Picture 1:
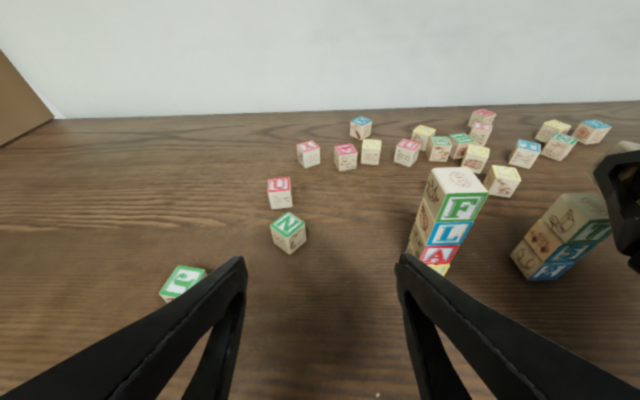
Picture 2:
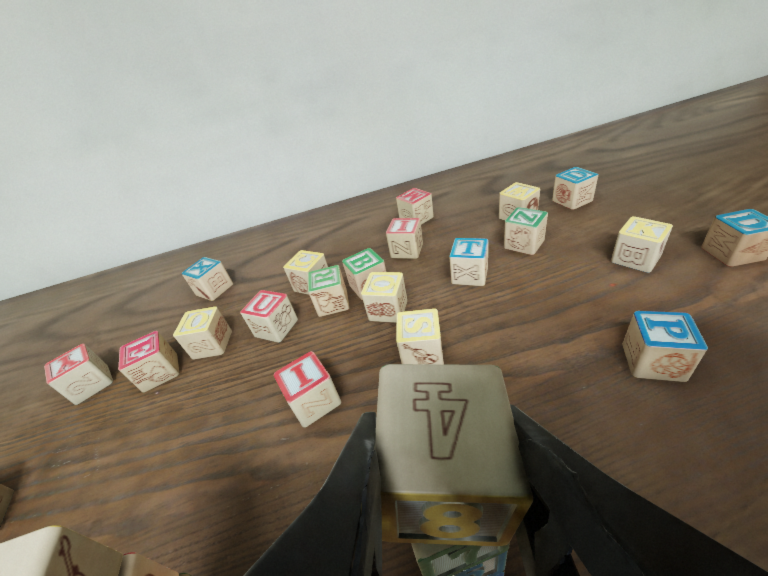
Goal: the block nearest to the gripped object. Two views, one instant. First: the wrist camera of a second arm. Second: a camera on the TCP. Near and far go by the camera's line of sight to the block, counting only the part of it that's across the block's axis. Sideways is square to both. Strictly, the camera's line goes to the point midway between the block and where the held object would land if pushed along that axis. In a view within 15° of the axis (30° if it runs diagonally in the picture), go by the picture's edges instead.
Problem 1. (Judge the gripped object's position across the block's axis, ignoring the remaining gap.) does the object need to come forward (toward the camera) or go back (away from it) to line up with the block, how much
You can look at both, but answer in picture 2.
back, 5 mm
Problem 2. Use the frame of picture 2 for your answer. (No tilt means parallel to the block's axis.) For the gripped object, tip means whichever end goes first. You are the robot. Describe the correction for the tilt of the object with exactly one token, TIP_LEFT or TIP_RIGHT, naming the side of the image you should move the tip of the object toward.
TIP_RIGHT
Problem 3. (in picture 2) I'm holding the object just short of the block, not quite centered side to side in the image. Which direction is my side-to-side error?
Leftward.
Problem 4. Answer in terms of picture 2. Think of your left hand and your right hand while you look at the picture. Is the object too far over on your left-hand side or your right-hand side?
It's too far over on the left-hand side.
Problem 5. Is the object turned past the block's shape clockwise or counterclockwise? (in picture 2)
clockwise
